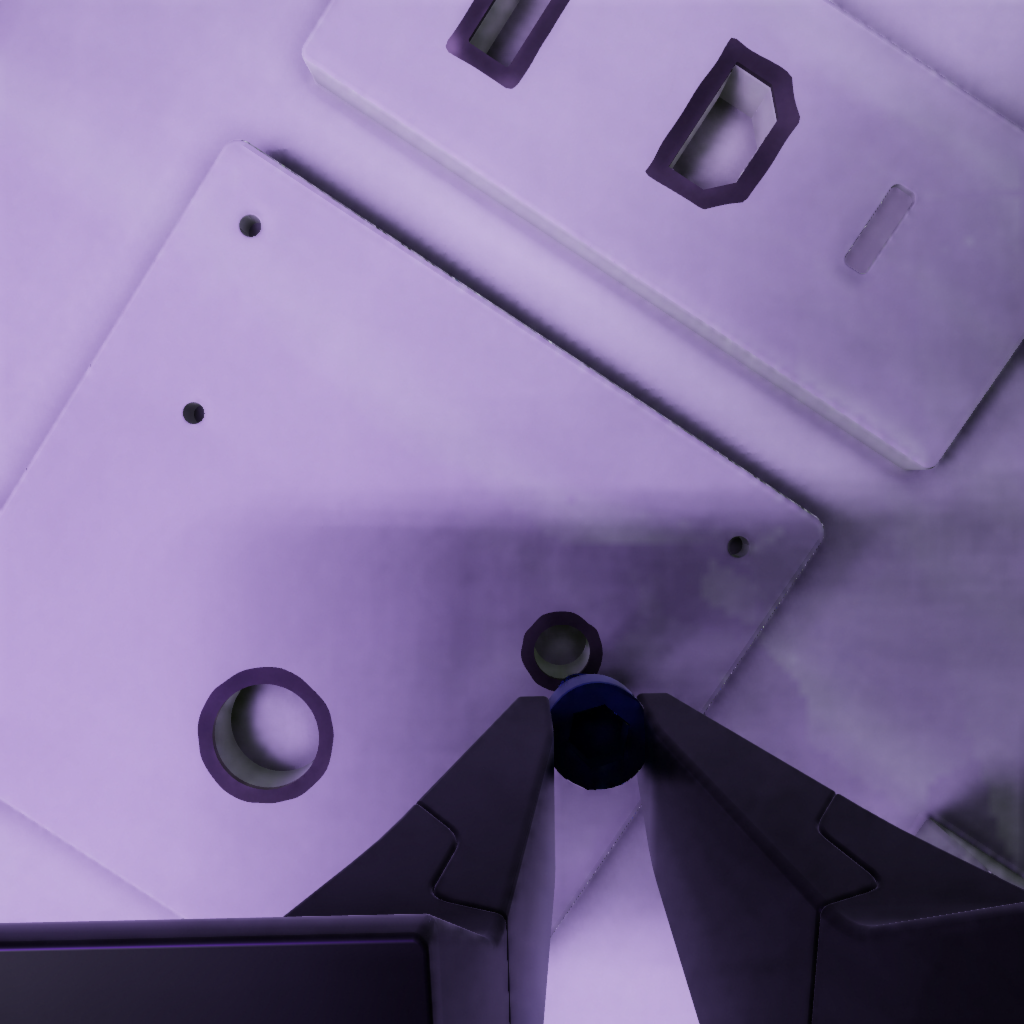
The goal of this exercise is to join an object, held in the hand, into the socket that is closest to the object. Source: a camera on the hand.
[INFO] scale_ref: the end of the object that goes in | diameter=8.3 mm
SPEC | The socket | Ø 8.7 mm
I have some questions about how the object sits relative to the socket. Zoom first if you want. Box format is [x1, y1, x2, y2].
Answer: [470, 550, 700, 780]
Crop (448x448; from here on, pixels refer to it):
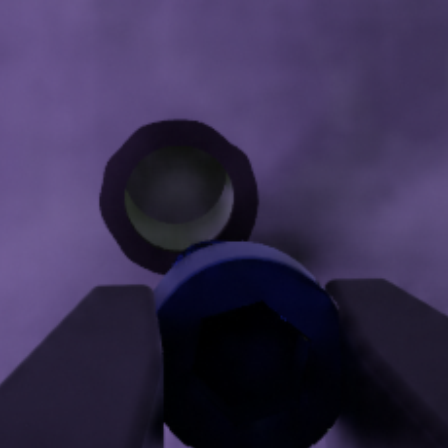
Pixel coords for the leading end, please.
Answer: (215, 291)
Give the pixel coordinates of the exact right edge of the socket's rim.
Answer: (234, 199)
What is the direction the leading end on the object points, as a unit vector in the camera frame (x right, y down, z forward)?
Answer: [0.01, 0.07, 1.00]
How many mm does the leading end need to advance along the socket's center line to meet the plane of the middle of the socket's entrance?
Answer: Hard to tell from nearly end-on: roughly 0 to 4 mm. A look from the side would settle it.
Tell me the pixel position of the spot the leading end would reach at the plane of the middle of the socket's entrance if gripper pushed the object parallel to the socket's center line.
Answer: (213, 285)
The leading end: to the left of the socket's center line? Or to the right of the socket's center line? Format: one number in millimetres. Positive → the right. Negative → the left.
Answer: 3
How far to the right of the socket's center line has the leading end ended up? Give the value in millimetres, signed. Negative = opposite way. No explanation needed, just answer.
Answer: 3
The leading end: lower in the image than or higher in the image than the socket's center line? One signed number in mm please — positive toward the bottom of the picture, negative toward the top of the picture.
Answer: 7
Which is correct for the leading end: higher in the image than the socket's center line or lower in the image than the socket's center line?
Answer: lower
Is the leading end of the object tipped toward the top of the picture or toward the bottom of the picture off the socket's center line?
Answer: down
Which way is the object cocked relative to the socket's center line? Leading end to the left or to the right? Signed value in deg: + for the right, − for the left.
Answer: -1
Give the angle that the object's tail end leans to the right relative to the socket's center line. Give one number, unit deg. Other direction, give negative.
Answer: 1
